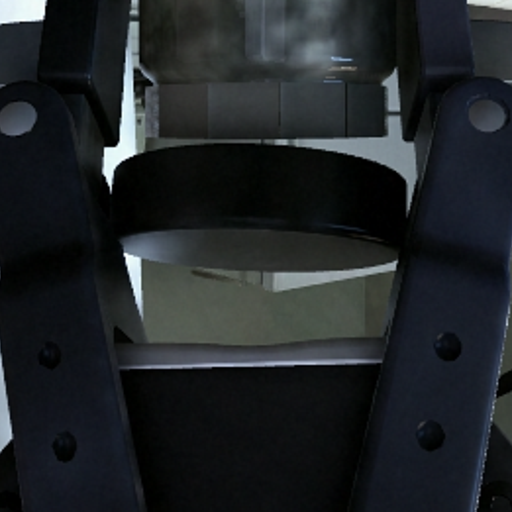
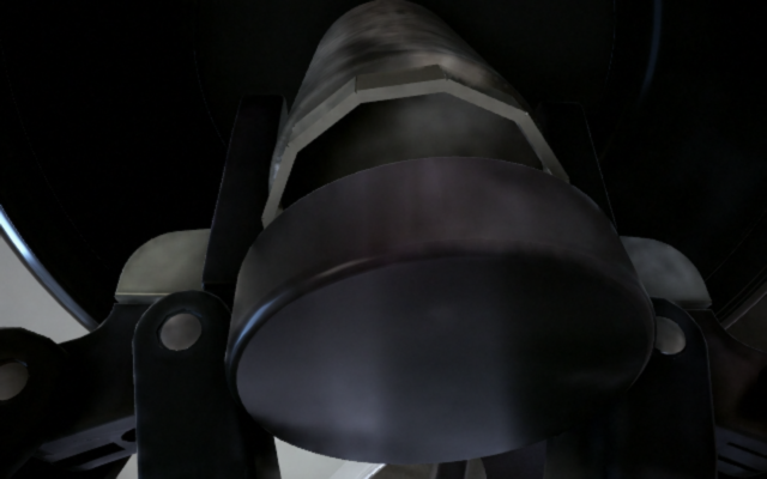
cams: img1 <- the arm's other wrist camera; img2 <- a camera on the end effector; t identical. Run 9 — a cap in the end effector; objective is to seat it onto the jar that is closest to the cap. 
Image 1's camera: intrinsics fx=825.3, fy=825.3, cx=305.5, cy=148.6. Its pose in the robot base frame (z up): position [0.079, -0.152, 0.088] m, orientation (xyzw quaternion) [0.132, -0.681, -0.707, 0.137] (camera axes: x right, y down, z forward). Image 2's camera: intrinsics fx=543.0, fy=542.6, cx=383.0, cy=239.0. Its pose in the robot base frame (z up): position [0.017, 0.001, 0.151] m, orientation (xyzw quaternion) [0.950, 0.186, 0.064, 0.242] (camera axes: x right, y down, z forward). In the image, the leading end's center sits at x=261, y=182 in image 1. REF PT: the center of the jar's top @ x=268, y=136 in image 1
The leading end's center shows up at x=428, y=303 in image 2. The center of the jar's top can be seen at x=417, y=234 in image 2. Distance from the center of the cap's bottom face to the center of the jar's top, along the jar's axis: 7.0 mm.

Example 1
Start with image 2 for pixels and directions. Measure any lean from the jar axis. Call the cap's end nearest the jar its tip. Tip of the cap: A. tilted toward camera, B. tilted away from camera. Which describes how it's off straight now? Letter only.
A

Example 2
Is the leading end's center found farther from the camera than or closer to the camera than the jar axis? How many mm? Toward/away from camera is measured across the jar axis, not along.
Farther, 5.6 mm

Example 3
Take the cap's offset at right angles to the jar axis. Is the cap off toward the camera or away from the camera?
away from the camera
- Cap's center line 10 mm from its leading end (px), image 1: x=258, y=246
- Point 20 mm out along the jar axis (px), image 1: x=269, y=260
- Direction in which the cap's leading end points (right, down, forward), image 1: [0.03, -0.96, 0.27]
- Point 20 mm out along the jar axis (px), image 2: x=436, y=336
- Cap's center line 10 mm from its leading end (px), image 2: x=439, y=378
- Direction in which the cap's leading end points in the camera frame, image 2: [-0.06, -0.73, 0.68]
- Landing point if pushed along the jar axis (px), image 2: x=422, y=272
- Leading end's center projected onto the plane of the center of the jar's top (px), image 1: x=261, y=137

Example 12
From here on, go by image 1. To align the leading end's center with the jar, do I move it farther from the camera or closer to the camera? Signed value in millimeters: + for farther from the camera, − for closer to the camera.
5.5

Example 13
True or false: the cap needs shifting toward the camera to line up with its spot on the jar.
False
